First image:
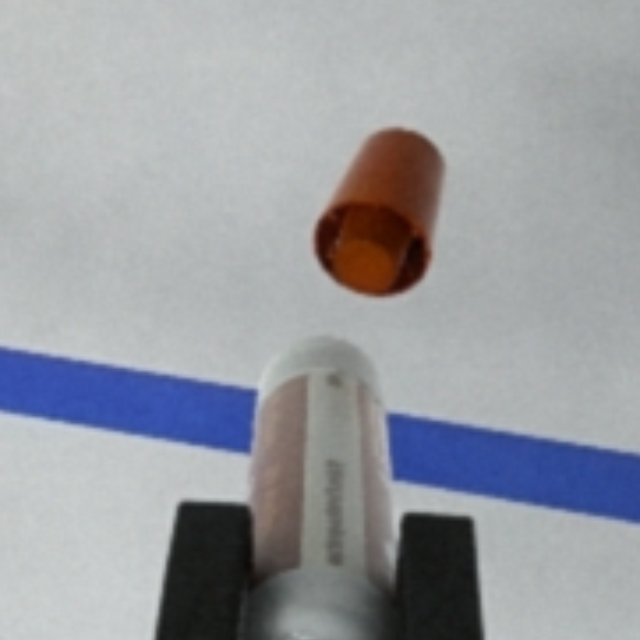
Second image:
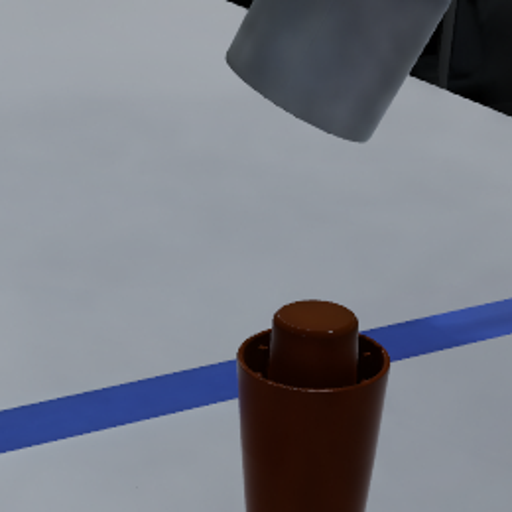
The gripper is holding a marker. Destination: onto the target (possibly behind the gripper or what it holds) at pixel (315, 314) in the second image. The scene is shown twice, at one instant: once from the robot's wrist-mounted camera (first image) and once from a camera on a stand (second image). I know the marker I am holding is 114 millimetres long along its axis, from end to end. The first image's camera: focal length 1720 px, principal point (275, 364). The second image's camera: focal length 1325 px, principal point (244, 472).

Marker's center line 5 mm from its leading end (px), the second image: (320, 56)
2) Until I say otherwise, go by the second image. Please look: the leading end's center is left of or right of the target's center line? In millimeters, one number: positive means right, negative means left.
-3.2
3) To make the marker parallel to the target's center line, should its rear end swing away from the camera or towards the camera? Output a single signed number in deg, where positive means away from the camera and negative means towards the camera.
-3
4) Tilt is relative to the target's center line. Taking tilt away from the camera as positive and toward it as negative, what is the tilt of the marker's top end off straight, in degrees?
+3°
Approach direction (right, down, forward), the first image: [0.25, -0.63, 0.74]
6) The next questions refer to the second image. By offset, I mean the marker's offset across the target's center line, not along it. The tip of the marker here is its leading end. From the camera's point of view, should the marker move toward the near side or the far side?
Toward the far side.
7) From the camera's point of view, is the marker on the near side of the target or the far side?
The near side.
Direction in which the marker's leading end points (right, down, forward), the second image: [-0.48, 0.77, 0.43]
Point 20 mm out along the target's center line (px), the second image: (324, 144)
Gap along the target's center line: 25.2 mm
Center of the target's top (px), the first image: (363, 269)
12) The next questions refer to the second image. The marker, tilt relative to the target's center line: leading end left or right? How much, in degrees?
Left, 27 degrees
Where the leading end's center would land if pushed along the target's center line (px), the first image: (360, 287)
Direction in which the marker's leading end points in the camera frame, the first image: [0.03, -0.28, 0.96]
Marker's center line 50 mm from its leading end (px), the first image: (318, 529)
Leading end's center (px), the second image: (297, 99)
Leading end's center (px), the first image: (321, 396)
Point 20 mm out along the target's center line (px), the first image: (333, 353)
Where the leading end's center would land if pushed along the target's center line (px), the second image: (288, 318)
